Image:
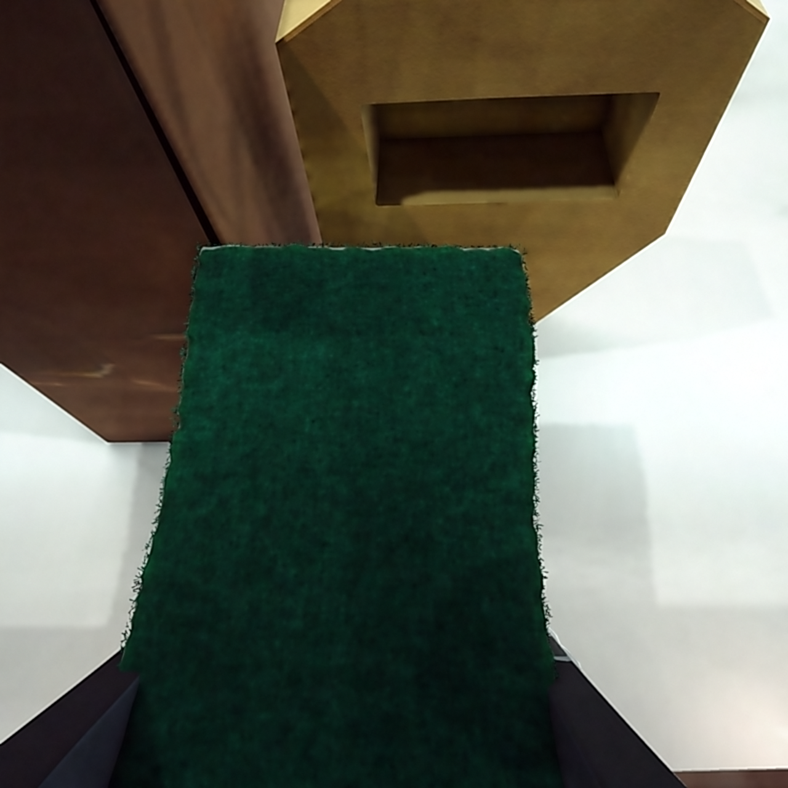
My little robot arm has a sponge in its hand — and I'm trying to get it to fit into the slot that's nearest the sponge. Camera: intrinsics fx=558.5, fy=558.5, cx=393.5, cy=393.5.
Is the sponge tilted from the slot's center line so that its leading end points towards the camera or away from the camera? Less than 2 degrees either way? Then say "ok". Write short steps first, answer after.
If it were straight, the sponge would be seen about 49° from end-on
It's seen about 54° from end-on
Its tail end leans 54 - 49 = 5° away from the camera, so its leading end points towards the camera
So: Towards

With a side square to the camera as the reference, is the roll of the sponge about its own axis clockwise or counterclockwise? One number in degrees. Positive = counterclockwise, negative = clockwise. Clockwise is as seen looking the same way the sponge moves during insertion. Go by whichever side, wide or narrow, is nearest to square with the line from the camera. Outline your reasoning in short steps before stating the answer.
Across its leading end, its midline runs from (218, 279) to (512, 282)
Square to the camera, that would run from (214, 270) to (509, 290)
So it's rolled about 6° counterclockwise
So: +6

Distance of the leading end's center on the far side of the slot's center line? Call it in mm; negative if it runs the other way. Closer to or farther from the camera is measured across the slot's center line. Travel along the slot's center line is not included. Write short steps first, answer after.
Leading end at (364, 280), slot at (500, 154)
Gap along the axis ≈ 41.2 mm
Pushed straight in, it lands at (372, 162)
Its miss has a component of 1.1 px away from the camera
Scale that way ≈ 3.22 px/mm
Offset = 1.1 / 3.22 = 0.3 mm
So: +0.3

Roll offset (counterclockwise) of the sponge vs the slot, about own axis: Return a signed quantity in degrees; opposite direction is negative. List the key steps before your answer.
Across its leading end, its midline runs from (218, 279) to (512, 282)
Matched to the slot, that would run from (220, 283) to (513, 278)
So it's rolled about 3° clockwise
So: -3

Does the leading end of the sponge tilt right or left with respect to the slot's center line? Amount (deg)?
0 degrees

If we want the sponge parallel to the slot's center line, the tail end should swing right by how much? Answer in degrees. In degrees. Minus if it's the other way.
0

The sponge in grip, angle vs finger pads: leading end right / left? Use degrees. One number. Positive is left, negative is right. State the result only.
0

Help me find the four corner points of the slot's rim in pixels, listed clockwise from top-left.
(360, 103), (660, 91), (621, 198), (372, 206)

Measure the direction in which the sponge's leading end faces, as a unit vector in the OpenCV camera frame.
[0.02, -0.91, 0.41]

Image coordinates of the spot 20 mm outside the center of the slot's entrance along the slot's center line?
(506, 208)

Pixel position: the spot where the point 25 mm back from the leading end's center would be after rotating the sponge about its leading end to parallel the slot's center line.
(358, 372)

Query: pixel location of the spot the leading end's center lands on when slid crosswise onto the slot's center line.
(513, 274)
